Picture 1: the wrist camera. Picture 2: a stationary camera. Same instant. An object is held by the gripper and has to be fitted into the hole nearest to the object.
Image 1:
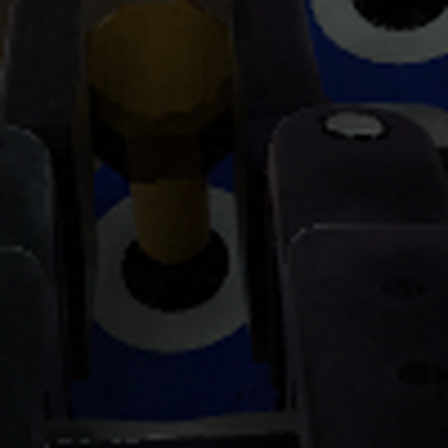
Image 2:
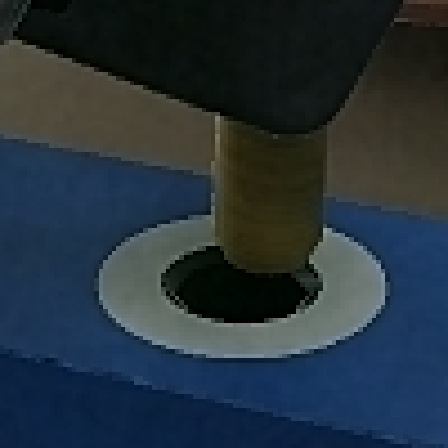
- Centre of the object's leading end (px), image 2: (266, 254)

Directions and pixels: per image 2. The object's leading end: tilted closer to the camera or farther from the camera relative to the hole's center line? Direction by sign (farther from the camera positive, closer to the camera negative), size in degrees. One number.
4

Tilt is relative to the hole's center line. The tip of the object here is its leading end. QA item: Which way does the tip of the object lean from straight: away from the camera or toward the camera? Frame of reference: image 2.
The tip leans 4° away from the camera.
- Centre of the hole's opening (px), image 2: (242, 282)
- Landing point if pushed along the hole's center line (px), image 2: (266, 279)
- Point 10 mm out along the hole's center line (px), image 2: (241, 155)
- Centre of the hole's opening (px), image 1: (175, 264)
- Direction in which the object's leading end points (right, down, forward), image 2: [-0.03, 0.96, 0.29]
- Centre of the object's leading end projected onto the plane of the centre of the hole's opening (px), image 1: (176, 250)
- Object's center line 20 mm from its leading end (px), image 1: (164, 126)
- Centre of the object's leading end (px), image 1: (173, 239)

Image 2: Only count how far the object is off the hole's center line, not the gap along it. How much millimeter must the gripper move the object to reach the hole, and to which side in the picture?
1.7 mm to the left

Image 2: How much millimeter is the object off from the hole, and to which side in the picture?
1.7 mm to the right

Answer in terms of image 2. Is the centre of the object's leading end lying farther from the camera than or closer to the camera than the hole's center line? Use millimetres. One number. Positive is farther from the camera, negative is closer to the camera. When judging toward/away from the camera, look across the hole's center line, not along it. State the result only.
0.4
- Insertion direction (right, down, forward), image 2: [0.01, 0.97, 0.23]

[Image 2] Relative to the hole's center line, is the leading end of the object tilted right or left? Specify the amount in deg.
2 degrees left
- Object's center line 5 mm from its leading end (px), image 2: (268, 193)
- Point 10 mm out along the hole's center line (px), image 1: (163, 213)
